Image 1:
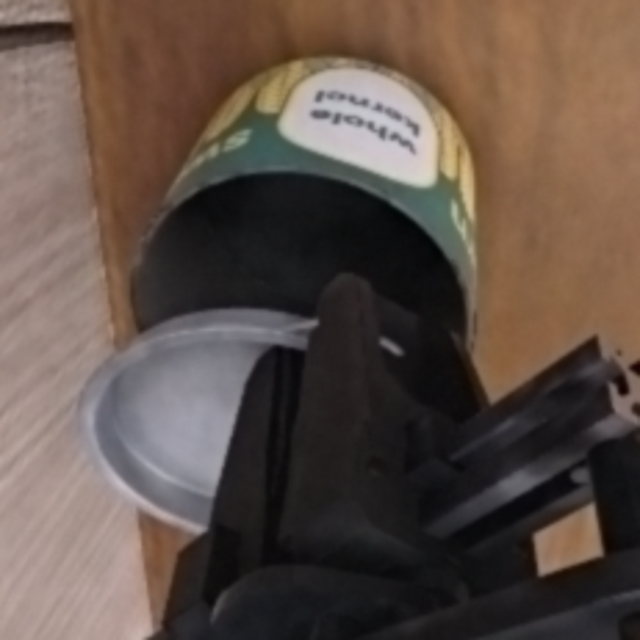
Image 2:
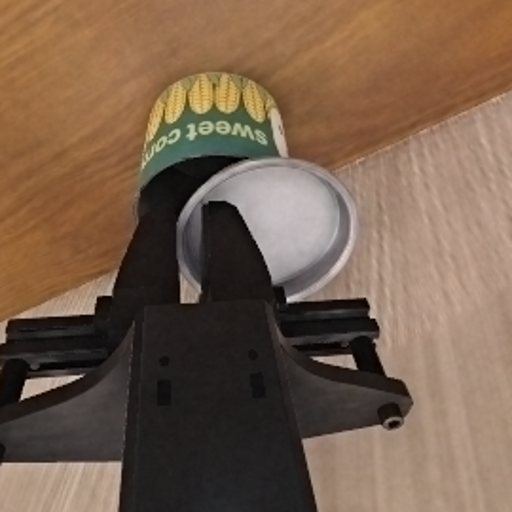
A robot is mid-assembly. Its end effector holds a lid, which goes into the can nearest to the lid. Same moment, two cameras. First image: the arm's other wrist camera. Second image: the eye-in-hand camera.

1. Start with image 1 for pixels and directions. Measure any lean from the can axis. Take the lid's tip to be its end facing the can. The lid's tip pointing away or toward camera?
toward
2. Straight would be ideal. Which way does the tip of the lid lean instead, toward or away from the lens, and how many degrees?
Toward the lens, 8°
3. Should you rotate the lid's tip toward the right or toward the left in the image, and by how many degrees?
Toward the right, 7°
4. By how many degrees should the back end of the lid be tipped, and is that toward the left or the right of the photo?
7°, toward the left.
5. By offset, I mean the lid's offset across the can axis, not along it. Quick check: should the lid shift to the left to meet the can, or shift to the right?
It should shift to the right.
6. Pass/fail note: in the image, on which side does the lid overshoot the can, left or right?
Left
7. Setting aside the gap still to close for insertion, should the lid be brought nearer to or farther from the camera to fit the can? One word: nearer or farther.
nearer
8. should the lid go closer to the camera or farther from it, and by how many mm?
closer to the camera, 18 mm
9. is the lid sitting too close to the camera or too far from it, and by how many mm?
too far from the camera, 18 mm
